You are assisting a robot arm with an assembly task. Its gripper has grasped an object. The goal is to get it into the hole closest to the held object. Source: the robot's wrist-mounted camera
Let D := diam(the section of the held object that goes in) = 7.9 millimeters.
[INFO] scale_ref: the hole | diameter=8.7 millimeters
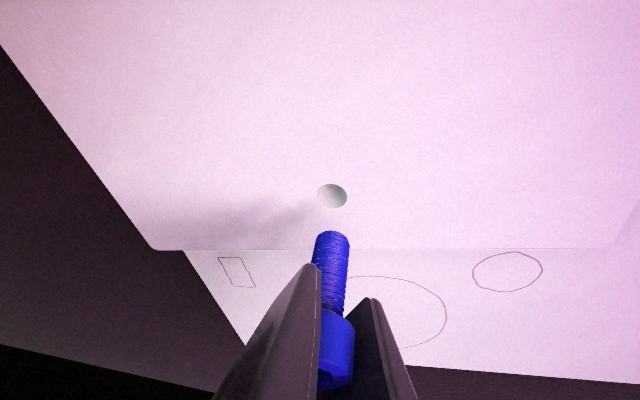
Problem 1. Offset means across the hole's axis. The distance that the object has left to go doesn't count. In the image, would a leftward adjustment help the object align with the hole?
Yes

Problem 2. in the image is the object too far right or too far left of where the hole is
too far right

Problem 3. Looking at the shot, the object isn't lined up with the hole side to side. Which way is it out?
Right

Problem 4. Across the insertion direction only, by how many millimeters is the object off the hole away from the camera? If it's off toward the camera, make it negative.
-3 mm
